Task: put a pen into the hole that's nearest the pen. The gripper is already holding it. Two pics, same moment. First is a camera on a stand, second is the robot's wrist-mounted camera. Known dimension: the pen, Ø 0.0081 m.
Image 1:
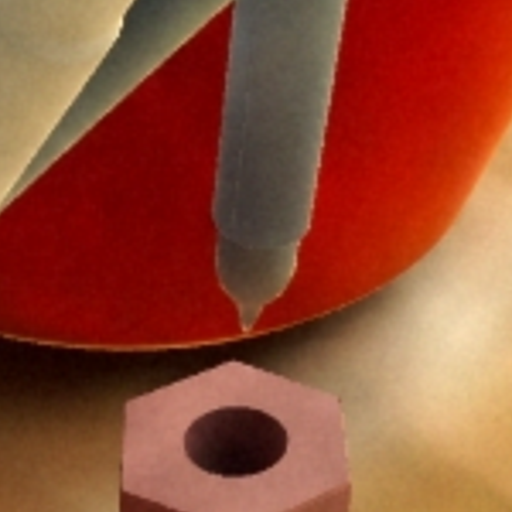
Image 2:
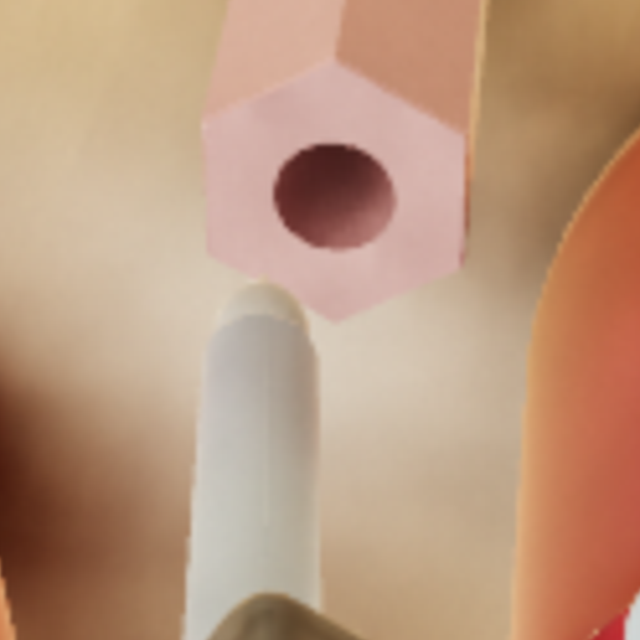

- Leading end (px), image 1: (246, 329)
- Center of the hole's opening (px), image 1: (236, 440)
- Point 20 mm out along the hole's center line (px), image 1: (242, 264)
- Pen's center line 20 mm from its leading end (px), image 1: (269, 162)
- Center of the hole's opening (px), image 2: (334, 197)
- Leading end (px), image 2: (263, 278)
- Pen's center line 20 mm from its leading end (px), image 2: (259, 406)
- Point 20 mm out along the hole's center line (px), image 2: (311, 343)
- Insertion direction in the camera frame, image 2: [0.04, -0.66, 0.75]
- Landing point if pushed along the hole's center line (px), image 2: (275, 214)
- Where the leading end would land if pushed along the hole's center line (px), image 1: (243, 405)
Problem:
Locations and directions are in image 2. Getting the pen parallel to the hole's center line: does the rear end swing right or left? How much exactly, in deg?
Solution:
4 degrees left
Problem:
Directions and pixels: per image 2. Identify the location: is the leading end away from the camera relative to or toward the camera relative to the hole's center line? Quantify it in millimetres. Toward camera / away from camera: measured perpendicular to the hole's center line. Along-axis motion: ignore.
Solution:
2 mm away
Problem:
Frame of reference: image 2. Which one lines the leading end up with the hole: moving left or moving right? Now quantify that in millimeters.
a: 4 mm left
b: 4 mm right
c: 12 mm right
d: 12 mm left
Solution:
b
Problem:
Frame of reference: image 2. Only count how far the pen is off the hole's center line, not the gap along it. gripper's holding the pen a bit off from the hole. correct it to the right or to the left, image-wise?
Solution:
to the right
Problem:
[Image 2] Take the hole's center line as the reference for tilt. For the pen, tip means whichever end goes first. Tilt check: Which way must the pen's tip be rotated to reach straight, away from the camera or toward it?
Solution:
The tip must be rotated 7° toward the camera.
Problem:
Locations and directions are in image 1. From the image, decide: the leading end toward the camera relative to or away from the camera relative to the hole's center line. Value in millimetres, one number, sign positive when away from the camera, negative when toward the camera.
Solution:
+5
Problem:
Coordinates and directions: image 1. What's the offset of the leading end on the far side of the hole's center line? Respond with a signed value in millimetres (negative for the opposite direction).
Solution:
+5
